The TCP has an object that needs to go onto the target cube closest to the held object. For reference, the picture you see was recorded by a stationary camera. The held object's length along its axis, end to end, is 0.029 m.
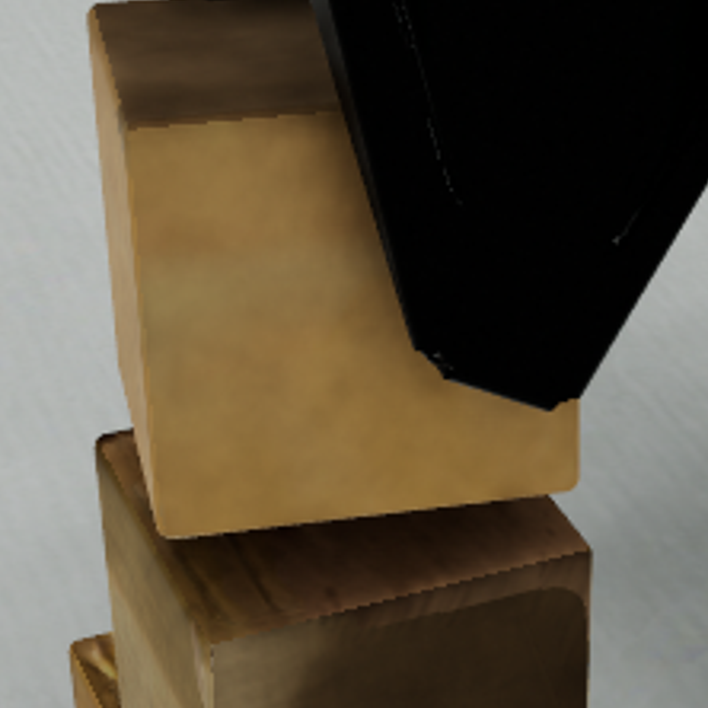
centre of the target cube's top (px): [334, 485]
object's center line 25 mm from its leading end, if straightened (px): [323, 114]
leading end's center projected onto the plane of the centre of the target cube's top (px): [340, 485]
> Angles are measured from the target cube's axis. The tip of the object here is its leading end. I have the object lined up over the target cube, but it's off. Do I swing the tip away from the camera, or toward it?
Away from the camera.
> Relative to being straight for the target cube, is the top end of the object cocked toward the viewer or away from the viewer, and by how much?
Away from the viewer, 7°
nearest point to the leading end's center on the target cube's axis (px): [331, 431]
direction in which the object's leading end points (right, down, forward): [0.02, 0.89, 0.45]
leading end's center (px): [337, 431]
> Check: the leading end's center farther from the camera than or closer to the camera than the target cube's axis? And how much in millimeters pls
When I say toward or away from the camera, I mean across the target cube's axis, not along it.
0 mm
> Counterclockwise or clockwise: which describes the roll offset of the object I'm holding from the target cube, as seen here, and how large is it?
Clockwise, 10°.
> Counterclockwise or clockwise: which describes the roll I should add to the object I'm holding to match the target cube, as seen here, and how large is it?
Counterclockwise, 10°.
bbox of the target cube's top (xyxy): [86, 352, 600, 645]
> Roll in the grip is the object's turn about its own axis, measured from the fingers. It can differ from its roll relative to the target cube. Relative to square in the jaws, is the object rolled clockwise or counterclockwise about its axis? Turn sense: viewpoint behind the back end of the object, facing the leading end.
clockwise
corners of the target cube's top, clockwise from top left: [86, 431], [442, 352], [600, 544], [205, 645]
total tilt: 7 deg
